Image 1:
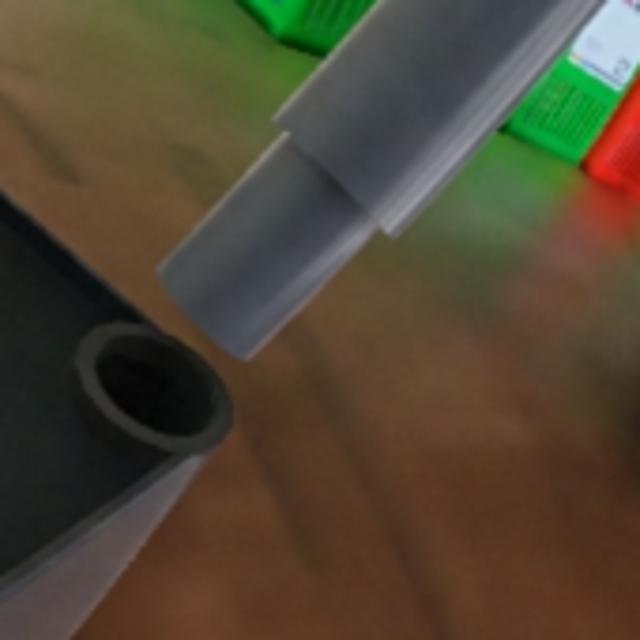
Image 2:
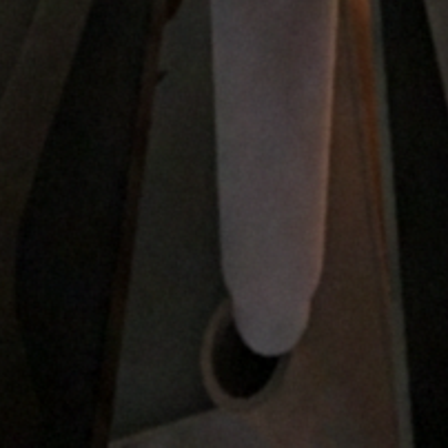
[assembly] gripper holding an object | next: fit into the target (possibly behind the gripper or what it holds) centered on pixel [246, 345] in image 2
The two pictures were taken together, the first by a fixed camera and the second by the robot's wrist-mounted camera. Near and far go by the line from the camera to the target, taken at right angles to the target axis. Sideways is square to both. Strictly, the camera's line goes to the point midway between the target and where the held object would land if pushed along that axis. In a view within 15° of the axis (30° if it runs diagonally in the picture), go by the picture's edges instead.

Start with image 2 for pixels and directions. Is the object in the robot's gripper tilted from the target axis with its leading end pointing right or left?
left
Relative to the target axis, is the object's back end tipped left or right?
right
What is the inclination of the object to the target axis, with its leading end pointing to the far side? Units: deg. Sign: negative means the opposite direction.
19
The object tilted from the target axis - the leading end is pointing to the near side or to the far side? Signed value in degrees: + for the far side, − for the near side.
19
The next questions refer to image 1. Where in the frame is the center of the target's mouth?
(156, 383)
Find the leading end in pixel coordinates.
(204, 312)
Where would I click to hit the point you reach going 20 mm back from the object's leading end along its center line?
(347, 163)
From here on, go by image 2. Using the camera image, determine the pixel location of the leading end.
(271, 304)
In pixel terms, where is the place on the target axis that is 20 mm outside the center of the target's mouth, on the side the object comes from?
(200, 282)
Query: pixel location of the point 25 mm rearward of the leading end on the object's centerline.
(272, 233)
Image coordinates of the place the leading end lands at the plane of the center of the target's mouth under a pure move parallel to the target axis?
(282, 321)
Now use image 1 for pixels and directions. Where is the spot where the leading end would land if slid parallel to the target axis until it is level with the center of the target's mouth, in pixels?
(180, 350)
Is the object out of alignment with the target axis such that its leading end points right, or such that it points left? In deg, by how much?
12 degrees left
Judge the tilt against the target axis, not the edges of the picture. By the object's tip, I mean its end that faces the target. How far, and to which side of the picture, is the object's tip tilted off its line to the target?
12° to the left
